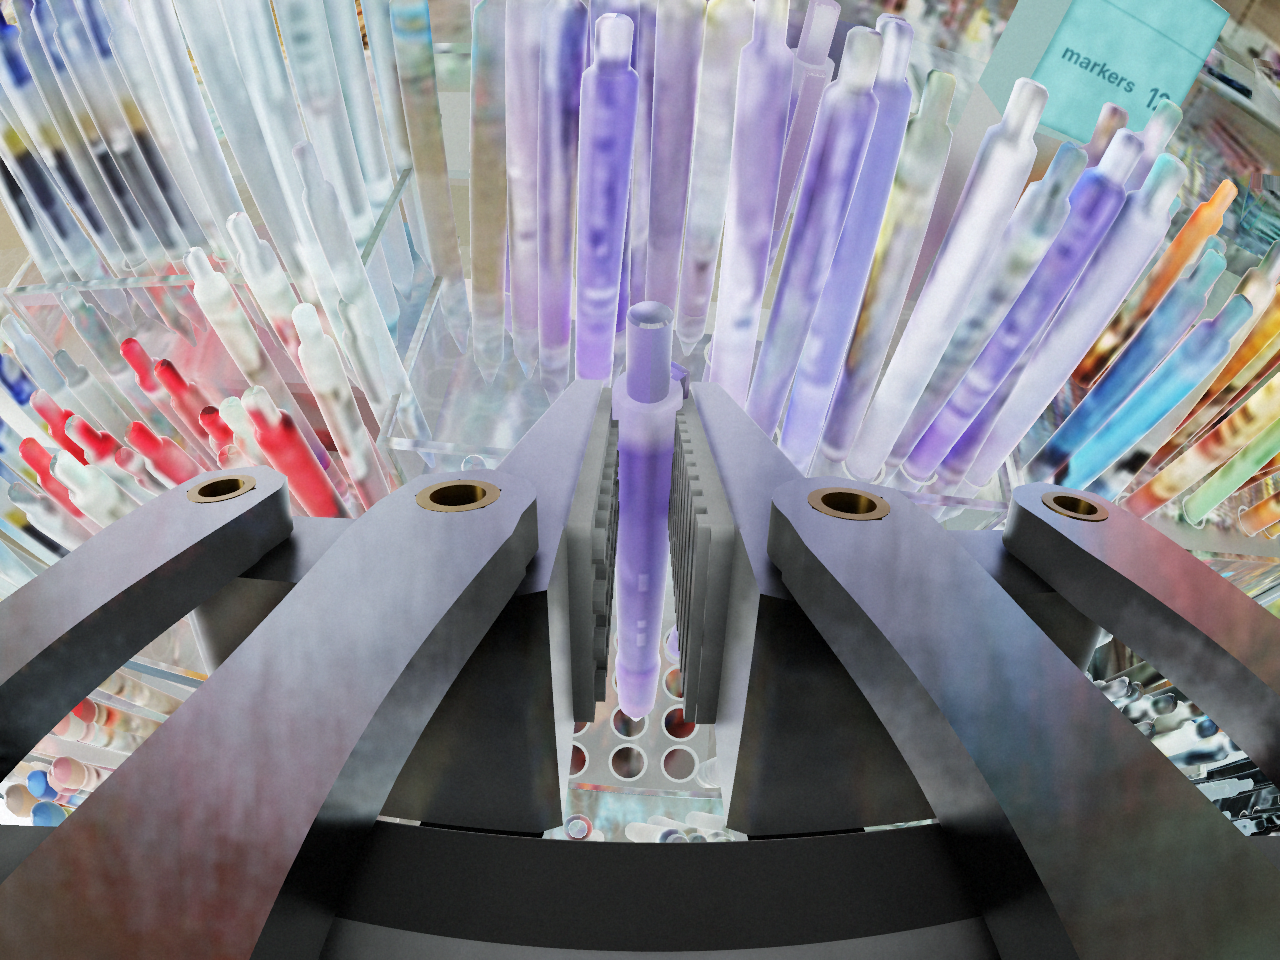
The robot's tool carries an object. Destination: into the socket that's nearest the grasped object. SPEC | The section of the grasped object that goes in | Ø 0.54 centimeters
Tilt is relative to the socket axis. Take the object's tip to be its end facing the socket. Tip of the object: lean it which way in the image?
Left
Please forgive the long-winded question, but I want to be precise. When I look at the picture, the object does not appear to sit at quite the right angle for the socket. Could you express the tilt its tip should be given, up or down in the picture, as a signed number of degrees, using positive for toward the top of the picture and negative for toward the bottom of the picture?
+13°
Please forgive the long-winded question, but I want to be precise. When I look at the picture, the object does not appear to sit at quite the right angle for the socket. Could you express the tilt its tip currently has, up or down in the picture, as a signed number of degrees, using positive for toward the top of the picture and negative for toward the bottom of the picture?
-13°
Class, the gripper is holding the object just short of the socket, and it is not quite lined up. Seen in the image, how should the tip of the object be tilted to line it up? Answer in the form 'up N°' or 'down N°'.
up 13°
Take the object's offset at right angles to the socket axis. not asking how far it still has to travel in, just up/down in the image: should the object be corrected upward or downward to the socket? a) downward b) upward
b
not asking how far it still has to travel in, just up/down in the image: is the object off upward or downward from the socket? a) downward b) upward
a
